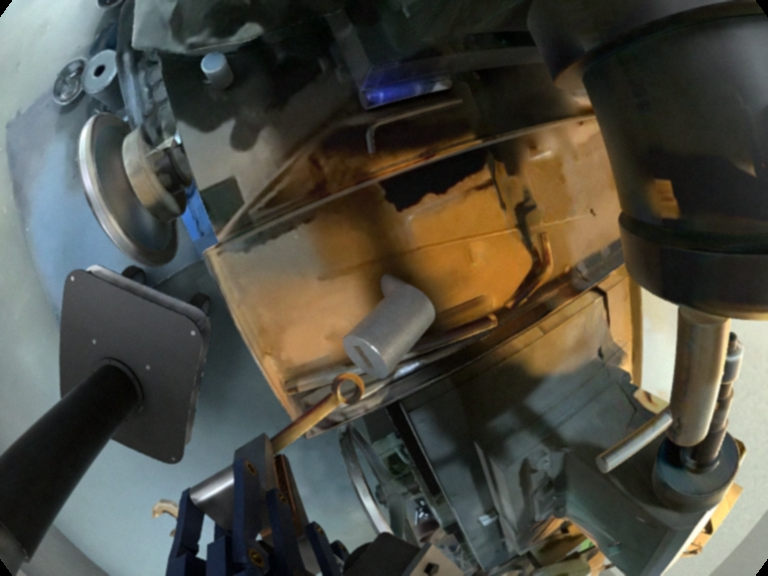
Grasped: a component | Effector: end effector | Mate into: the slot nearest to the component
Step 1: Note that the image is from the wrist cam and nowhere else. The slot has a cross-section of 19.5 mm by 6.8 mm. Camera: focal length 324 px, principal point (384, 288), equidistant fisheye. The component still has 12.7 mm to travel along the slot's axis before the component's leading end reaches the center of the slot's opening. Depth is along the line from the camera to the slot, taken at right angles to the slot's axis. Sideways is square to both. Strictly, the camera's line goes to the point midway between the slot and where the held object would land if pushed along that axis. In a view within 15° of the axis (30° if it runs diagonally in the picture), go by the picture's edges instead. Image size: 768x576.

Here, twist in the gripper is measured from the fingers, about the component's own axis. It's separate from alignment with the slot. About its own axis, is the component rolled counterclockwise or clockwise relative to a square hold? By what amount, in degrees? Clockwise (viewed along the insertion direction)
12° counterclockwise
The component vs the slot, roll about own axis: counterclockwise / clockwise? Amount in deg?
12° counterclockwise
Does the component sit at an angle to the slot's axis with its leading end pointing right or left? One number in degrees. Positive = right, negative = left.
+7
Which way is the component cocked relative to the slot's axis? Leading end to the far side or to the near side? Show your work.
If it were straight, the component would be seen about 69° from end-on
It's seen about 77° from end-on
Its tail end leans 77 - 69 = 8° to the far side, so its leading end points to the near side
=> near side
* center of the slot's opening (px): (364, 357)
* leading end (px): (359, 378)
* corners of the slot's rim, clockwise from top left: (353, 345), (359, 346), (375, 369), (369, 369)
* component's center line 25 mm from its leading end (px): (327, 404)
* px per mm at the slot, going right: 1.6
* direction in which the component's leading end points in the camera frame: [0.72, -0.53, 0.44]
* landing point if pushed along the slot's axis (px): (372, 364)
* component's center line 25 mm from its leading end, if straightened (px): (332, 408)
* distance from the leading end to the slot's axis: 6.5 mm
